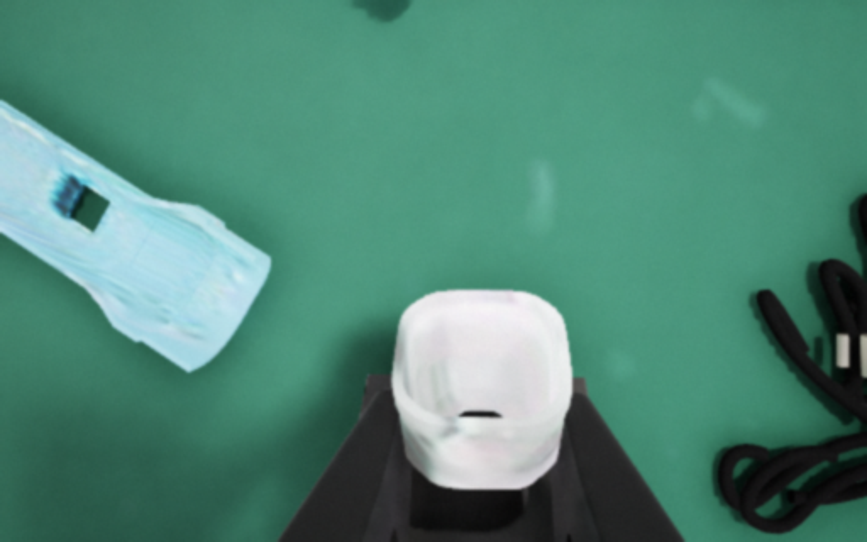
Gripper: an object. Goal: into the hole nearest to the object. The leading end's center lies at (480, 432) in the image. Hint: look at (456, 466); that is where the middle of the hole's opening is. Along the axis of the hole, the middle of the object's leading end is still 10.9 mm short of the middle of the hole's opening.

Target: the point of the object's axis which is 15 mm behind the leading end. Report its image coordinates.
(481, 359)
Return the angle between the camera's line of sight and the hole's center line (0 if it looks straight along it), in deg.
37°
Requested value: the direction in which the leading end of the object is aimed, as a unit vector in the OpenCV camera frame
[0.05, 0.73, 0.68]
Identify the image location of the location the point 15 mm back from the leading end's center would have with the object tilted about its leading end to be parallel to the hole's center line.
(481, 347)
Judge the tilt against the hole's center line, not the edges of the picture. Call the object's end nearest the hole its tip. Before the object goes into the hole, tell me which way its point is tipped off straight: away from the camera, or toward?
Away
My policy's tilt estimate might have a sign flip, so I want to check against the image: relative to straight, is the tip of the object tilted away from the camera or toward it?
The tip is tilted away from the camera.
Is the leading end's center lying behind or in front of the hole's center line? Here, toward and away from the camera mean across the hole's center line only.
in front
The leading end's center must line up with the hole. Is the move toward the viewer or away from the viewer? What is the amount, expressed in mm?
away, 2.8 mm
